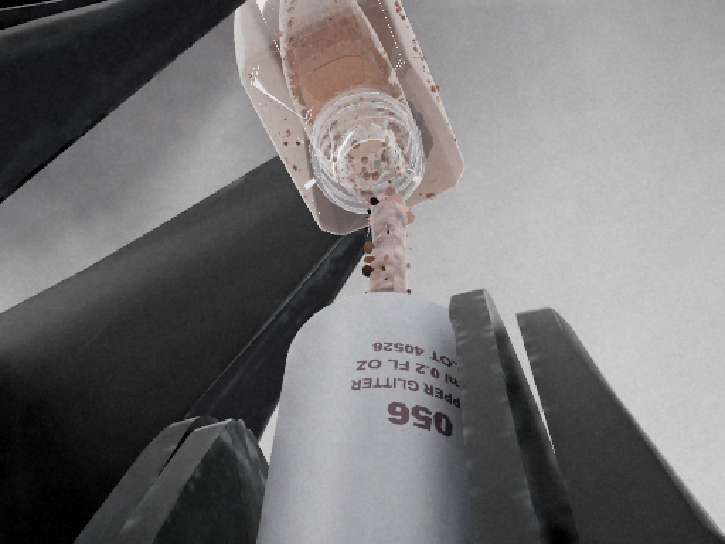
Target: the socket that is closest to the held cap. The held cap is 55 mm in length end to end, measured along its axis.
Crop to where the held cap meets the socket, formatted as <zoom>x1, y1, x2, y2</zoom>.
<zoom>240, 100, 520, 380</zoom>
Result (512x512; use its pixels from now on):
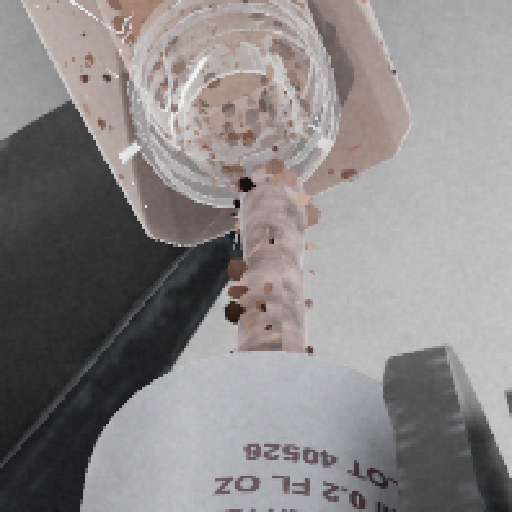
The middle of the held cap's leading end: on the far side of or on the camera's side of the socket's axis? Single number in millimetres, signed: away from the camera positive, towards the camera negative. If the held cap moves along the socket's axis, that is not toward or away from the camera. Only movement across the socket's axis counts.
+0.5
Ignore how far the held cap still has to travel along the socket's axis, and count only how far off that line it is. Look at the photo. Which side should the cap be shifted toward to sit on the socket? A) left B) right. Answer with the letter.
A
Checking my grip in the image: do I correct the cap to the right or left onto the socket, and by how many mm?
Left, 0.6 mm
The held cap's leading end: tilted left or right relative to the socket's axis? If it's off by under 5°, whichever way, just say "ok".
right
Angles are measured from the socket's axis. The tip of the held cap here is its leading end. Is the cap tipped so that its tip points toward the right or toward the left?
Its tip points toward the right.
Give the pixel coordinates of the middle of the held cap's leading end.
(273,181)
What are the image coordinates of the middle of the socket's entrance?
(242,127)
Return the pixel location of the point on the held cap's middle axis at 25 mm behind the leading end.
(266,490)
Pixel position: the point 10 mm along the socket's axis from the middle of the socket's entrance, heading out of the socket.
(273,215)
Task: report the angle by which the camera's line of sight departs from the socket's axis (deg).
28.0°
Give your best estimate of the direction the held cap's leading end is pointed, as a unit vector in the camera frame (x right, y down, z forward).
[0.04, -0.56, 0.83]
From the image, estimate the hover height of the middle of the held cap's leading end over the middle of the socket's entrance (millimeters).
5.9 mm
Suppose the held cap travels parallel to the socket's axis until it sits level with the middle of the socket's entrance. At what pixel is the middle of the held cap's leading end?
(255,131)
